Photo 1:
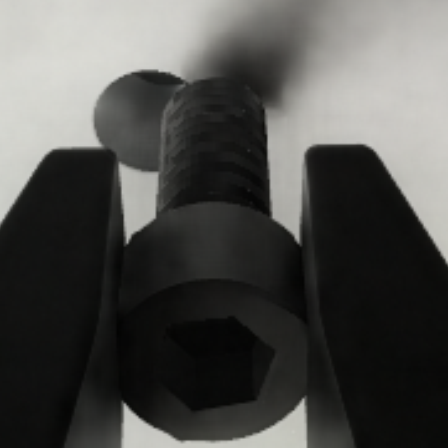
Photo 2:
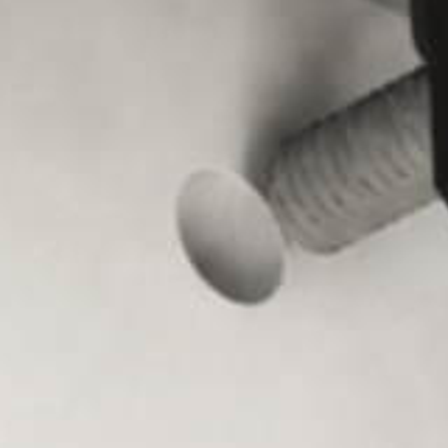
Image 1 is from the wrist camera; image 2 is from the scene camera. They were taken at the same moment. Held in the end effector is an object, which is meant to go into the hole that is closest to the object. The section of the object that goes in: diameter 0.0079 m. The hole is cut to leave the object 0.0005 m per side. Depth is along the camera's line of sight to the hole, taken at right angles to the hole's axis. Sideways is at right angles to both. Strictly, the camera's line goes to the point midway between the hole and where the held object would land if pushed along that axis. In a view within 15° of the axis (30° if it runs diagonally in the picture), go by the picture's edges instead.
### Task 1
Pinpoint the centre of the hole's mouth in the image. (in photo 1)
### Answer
[152, 122]

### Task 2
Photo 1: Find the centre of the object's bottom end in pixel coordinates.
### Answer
[214, 119]

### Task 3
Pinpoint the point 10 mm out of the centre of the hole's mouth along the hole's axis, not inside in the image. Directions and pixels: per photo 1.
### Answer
[138, 193]

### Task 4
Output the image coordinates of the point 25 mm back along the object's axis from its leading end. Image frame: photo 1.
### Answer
[213, 329]

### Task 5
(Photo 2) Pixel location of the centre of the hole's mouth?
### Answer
[232, 235]

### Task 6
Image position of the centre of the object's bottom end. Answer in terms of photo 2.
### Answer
[306, 197]

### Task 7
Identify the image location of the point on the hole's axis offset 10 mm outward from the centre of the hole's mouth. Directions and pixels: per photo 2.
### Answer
[339, 176]

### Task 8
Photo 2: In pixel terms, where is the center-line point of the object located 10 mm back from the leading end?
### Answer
[420, 137]

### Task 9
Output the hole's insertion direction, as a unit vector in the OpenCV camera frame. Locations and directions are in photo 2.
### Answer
[-0.66, 0.33, 0.67]

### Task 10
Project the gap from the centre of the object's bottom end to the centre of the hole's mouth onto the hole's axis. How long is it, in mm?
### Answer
2.4 mm

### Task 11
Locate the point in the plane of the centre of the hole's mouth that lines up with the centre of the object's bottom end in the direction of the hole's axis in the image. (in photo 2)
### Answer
[281, 211]

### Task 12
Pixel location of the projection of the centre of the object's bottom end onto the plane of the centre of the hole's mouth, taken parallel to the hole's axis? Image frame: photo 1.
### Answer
[215, 103]

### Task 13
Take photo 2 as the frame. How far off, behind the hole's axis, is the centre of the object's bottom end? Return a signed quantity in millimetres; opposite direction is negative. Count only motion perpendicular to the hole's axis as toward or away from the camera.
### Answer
5.4

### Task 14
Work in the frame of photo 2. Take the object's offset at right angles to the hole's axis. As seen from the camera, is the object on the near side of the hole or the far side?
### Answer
far

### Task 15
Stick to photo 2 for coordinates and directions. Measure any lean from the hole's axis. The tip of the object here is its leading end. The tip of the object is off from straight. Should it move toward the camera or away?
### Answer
away

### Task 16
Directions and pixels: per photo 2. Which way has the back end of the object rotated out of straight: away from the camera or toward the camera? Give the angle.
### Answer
Away from the camera, 2.9°
